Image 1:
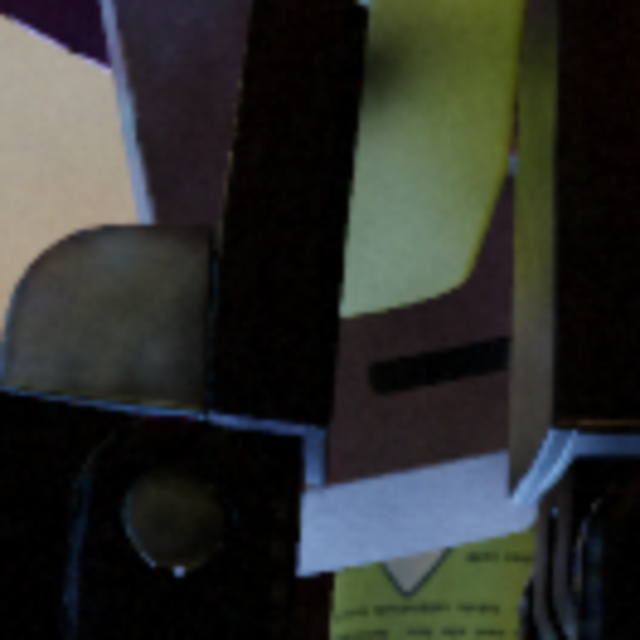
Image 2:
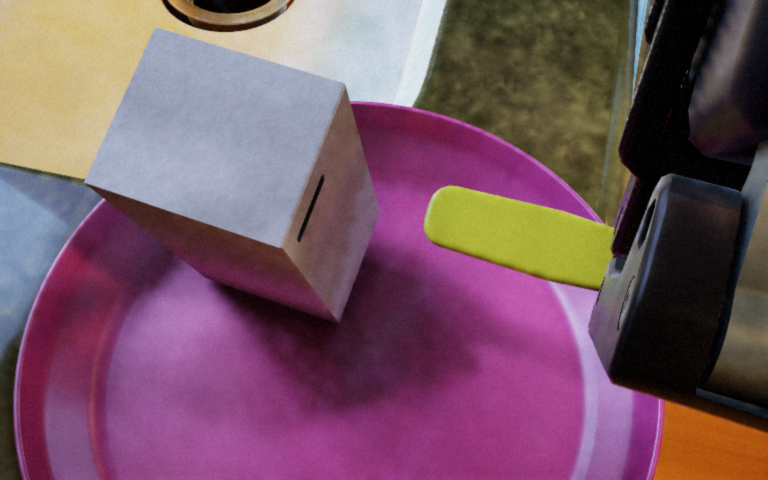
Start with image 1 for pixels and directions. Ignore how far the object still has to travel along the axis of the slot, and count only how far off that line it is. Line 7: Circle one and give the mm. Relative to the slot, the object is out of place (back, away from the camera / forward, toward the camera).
Forward, toward the camera, 3.5 mm
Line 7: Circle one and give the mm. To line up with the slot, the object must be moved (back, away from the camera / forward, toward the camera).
Back, away from the camera, 3.5 mm
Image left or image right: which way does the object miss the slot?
Image left
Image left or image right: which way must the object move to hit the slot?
Image right
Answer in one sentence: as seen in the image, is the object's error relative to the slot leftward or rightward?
Its error is leftward.
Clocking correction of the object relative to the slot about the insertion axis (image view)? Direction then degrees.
CW 2 deg
